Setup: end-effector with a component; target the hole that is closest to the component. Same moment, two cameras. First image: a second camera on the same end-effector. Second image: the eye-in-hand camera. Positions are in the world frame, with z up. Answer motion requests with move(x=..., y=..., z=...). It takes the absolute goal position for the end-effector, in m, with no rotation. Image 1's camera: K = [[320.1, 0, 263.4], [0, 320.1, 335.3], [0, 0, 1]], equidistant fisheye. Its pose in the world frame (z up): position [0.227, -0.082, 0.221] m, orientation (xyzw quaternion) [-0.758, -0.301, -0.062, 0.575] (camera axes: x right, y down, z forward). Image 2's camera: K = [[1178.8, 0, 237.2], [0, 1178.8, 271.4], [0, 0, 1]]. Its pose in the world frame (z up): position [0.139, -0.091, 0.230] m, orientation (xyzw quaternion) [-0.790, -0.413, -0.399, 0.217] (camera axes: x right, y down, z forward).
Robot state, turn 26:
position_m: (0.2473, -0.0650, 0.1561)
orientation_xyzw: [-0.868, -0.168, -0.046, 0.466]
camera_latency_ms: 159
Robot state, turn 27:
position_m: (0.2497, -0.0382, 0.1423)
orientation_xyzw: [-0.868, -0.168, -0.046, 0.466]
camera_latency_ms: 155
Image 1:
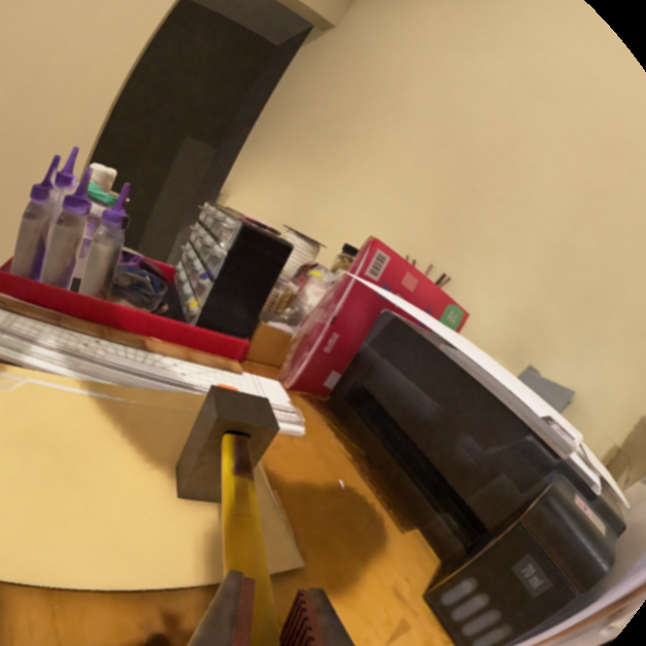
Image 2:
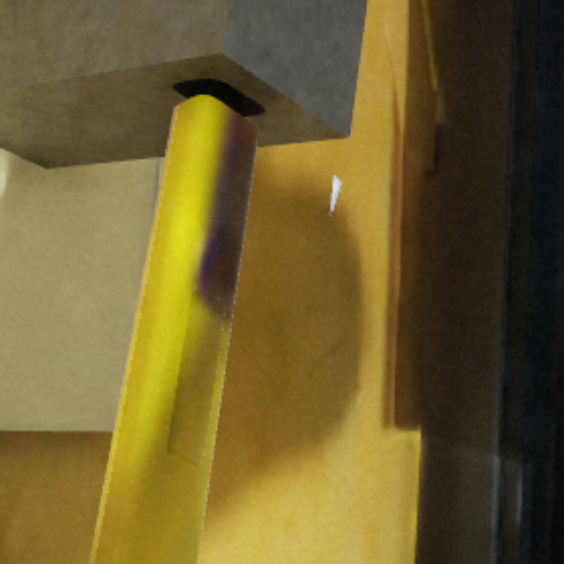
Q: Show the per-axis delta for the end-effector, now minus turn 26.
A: (0.0024, 0.0268, -0.0138)
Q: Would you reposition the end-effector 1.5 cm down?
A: move(x=0.2497, y=-0.0382, z=0.1273)
